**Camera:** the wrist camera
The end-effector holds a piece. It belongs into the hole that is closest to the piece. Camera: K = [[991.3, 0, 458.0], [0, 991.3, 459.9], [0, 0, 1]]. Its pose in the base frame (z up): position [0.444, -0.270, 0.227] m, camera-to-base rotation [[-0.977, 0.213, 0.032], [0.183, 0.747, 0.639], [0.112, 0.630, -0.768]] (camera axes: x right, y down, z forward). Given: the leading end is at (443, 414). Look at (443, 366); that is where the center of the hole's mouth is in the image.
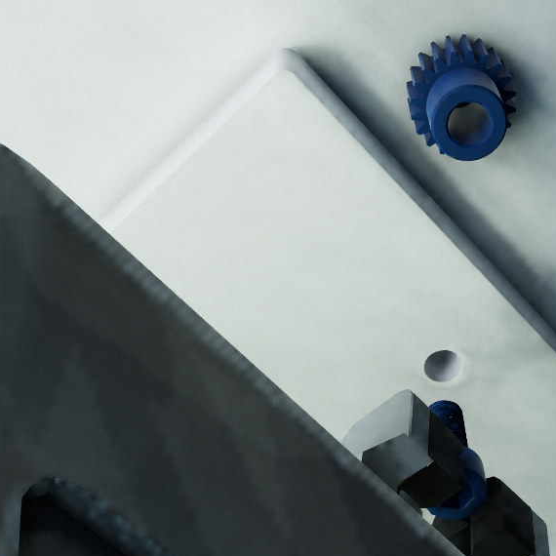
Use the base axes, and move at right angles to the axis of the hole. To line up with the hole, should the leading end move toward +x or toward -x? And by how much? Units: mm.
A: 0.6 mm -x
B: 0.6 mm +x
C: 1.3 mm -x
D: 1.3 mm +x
C

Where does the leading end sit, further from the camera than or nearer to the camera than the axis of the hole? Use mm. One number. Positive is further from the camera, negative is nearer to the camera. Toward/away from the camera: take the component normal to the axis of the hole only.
-8.5

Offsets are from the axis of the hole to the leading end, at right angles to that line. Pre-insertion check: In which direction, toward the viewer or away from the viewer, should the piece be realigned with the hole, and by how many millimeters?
Away from the viewer, 8.5 mm

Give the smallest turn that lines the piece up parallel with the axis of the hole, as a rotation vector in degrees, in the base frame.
[-5, -1, 0]

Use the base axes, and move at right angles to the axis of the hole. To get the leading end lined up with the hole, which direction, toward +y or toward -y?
+y

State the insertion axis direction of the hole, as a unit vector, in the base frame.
[0.00, 0.00, -1.00]

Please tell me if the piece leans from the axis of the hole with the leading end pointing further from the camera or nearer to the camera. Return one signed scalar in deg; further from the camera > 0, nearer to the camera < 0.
4.6

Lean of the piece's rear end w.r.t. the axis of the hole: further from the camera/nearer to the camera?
Nearer

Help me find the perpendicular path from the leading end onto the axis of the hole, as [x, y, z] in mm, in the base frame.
[-1.3, 8.5, 0.0]

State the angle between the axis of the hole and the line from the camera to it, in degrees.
34.3

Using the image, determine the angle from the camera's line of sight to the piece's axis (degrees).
32.5

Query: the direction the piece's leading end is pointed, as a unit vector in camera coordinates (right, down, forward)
[-0.08, -0.57, 0.82]

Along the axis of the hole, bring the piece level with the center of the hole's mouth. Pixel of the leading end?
(430, 338)
